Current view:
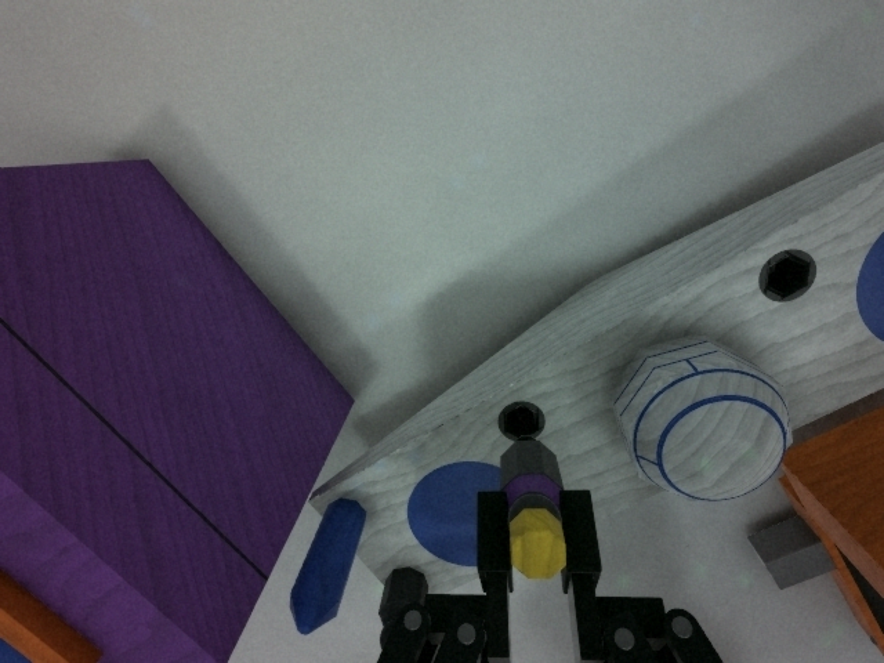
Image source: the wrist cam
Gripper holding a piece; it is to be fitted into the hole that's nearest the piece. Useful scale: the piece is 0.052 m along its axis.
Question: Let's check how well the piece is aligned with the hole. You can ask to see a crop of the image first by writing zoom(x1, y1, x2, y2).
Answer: zoom(460, 390, 610, 540)
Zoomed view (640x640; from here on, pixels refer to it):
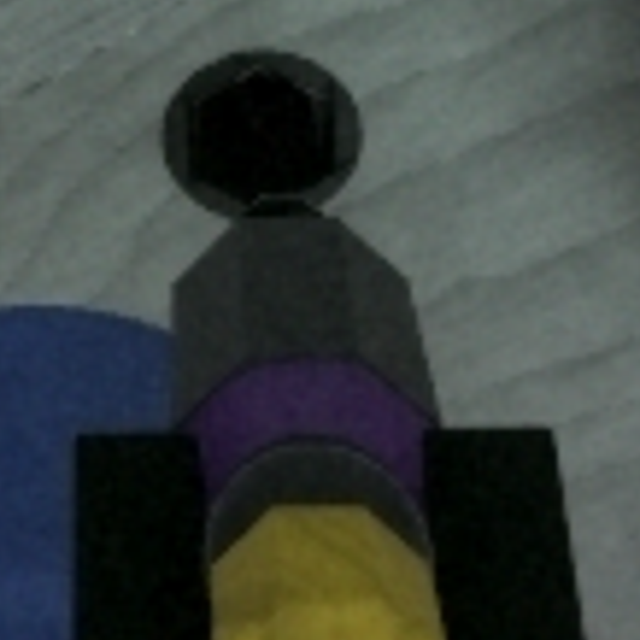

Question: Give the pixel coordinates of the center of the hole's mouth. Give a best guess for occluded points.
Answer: (261, 137)

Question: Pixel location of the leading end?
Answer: (281, 234)

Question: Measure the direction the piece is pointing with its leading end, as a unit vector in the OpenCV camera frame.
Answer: [0.12, -0.18, 0.98]

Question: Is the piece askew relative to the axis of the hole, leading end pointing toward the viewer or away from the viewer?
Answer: away

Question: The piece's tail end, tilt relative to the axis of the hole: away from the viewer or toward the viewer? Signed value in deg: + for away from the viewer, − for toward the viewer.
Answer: -10

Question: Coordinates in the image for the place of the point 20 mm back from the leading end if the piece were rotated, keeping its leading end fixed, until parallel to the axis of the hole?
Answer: (309, 427)

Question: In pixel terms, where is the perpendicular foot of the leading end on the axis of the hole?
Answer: (271, 207)

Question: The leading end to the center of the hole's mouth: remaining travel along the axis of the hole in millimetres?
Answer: 9 mm

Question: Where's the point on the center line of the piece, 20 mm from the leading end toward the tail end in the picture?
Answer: (296, 372)

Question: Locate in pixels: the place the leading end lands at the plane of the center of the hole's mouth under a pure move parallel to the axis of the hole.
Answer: (271, 164)

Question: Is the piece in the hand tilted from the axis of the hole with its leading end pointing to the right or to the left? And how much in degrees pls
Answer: 1 degree right

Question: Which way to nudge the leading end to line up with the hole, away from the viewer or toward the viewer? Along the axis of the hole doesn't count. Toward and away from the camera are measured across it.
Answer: toward
